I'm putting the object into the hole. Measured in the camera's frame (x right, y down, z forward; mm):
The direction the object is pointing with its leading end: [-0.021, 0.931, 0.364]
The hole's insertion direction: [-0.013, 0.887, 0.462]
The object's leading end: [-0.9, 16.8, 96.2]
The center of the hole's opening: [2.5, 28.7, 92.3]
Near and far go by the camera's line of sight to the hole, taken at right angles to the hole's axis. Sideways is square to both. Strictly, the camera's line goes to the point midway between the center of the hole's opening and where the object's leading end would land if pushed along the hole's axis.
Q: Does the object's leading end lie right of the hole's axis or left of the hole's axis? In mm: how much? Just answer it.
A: Left, 3.7 mm
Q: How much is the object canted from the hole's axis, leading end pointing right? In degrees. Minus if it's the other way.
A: 0
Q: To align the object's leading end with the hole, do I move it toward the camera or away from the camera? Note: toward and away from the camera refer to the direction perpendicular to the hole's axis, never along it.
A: Toward
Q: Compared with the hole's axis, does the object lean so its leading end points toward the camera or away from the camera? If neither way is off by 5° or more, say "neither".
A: Toward
